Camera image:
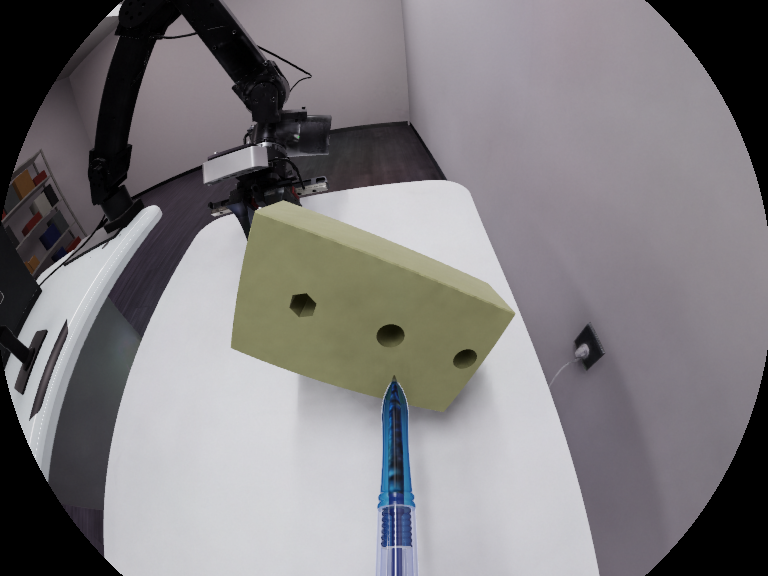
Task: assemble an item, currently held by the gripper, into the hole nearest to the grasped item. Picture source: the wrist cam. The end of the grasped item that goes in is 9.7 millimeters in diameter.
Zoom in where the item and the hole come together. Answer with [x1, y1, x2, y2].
[310, 290, 460, 440]
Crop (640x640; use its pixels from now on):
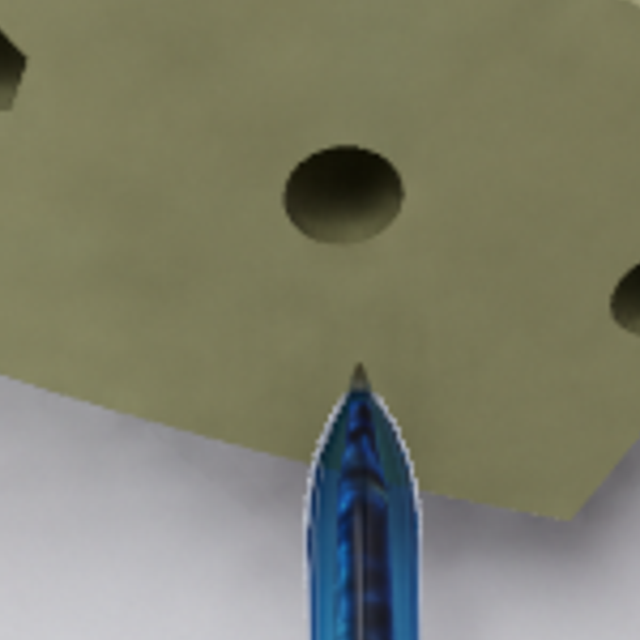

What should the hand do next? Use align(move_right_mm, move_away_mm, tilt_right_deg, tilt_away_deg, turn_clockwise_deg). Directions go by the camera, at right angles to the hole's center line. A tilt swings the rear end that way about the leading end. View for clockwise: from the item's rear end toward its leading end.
align(0.2, -6.8, 3, 0, 0)

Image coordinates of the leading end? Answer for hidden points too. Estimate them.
[359, 364]

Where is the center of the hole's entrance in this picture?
[343, 197]

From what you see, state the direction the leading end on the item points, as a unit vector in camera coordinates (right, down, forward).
[0.01, -0.42, 0.91]

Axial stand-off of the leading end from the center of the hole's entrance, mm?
19 mm

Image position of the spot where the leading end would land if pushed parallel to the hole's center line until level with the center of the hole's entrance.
[347, 247]

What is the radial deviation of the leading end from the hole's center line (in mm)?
7 mm
